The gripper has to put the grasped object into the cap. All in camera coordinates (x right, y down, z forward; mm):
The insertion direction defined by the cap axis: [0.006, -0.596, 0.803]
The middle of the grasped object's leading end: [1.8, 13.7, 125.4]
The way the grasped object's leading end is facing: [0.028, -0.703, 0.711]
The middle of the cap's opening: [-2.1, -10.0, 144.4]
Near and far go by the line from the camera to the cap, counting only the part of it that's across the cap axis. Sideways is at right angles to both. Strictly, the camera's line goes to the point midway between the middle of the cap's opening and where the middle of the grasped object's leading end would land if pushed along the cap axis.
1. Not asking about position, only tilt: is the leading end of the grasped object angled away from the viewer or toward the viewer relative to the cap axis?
Toward
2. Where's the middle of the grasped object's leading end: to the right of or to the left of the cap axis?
Right
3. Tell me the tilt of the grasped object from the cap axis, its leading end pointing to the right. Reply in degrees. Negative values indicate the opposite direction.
1.1
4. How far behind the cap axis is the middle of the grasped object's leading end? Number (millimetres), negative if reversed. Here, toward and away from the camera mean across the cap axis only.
7.7
